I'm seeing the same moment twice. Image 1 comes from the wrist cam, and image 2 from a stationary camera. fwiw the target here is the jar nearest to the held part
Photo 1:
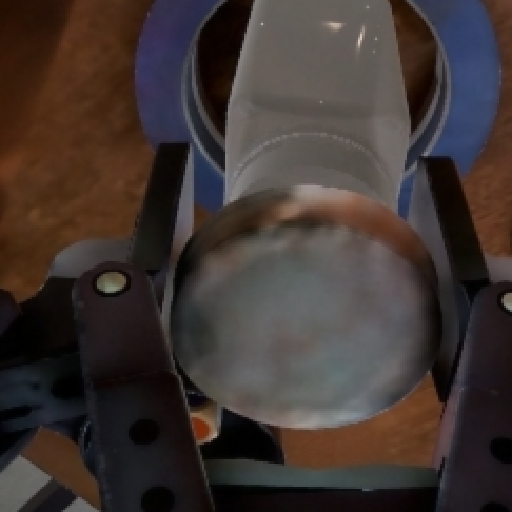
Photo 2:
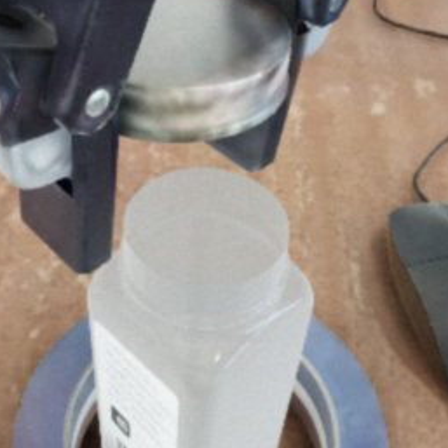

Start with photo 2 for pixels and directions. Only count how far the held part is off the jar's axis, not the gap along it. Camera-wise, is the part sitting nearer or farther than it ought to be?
farther

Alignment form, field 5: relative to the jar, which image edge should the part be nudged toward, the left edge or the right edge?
Right edge
